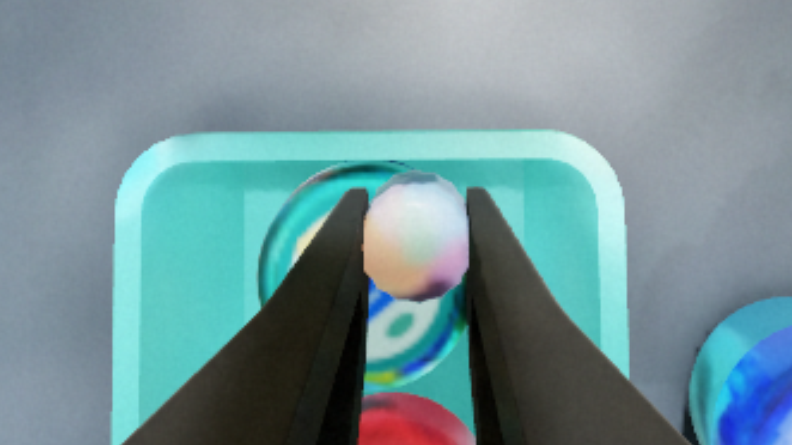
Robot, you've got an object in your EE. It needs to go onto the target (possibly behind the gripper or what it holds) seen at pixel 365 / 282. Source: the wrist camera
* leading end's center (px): (417,222)
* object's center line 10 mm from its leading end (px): (415,243)
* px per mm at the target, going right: 6.2

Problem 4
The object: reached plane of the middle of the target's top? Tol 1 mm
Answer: yes
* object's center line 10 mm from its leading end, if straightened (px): (416,242)

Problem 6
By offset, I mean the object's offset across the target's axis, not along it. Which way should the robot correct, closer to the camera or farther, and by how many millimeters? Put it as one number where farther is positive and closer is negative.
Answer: +10.8 mm

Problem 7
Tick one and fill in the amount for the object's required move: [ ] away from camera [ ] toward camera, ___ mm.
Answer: Away from camera, 10.8 mm

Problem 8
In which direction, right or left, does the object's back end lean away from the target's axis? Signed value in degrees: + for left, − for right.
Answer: +1

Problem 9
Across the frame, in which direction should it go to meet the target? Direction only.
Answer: left

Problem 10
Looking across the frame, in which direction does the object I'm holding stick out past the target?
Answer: To the right.
